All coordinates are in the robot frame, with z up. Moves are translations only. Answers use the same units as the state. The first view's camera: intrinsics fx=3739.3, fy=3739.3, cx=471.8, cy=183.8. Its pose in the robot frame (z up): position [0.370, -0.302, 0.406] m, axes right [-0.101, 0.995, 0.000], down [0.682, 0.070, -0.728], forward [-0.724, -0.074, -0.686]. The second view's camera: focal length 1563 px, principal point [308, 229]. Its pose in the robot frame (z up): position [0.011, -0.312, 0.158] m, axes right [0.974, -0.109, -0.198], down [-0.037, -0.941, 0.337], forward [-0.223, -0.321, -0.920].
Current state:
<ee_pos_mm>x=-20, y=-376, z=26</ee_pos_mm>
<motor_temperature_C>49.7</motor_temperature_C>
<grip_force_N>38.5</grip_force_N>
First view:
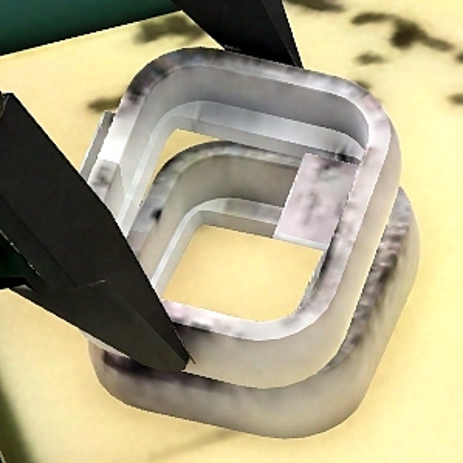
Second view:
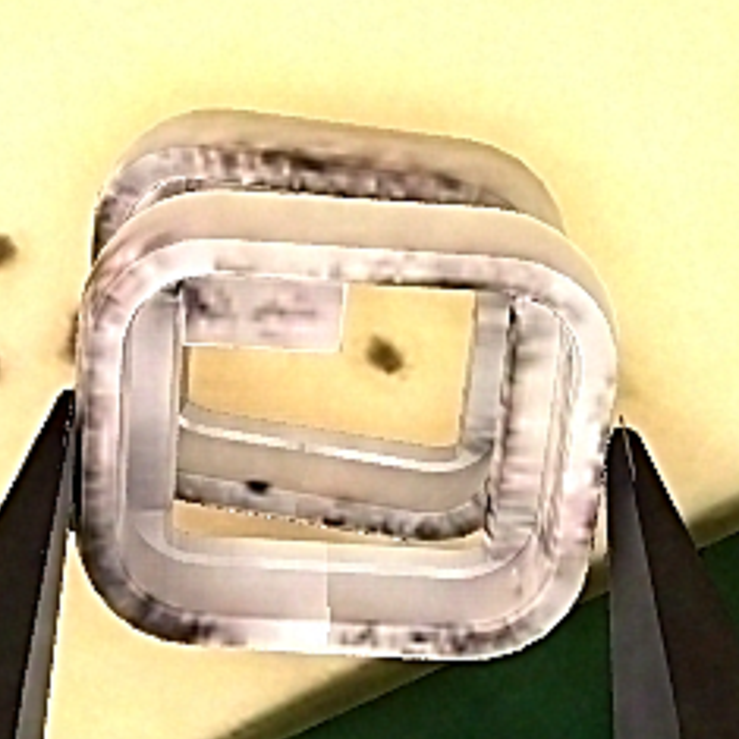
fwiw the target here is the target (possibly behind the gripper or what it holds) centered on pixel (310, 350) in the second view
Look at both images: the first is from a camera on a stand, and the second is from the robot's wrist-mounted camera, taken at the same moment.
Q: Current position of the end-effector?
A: x=-20, y=-376, z=26
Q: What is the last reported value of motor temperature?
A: 49.7 C
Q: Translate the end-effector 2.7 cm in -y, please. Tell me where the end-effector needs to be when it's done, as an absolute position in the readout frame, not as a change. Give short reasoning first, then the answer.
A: Now at x=-20, y=-376, z=26
Move by x=0, y=-27, z=0
x: -20 + 0 = -20
y: -376 - 27 = -403
z: 26 + 0 = 26
Answer: x=-20, y=-403, z=26
